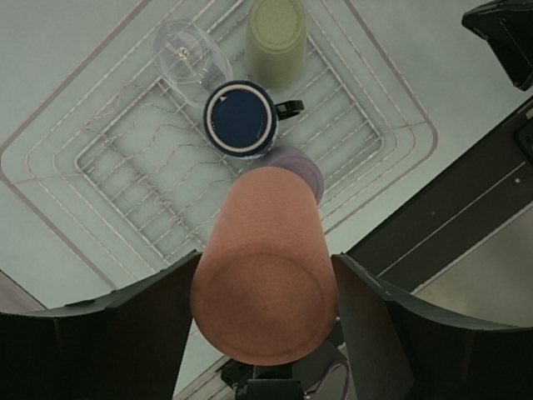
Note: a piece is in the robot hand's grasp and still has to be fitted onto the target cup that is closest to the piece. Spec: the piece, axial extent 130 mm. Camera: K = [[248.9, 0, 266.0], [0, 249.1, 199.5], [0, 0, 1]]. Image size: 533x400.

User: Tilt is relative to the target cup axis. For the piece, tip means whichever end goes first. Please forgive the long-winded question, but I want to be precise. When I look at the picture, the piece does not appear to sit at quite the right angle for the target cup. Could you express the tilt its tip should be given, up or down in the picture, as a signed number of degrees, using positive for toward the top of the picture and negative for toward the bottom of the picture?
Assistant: -4°

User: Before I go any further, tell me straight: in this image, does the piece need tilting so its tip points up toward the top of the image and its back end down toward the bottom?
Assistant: No

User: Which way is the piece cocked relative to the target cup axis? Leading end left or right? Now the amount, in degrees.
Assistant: Right, 1°

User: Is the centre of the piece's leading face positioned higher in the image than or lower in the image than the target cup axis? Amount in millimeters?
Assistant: Lower, 21.7 mm

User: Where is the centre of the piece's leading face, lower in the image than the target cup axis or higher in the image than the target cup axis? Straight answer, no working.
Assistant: Lower

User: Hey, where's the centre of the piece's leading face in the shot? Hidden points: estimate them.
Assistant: (269, 213)

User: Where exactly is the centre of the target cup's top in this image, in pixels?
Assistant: (293, 188)

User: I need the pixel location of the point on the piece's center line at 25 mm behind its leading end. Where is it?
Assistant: (269, 222)

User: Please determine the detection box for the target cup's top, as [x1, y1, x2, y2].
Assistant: [263, 157, 323, 217]

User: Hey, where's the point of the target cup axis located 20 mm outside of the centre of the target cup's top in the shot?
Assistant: (295, 191)

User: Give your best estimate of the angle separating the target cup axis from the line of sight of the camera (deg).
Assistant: 10°

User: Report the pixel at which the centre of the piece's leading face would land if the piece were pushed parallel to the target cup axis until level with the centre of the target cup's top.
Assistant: (269, 210)

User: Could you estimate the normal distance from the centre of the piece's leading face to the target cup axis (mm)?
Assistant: 31.5 mm
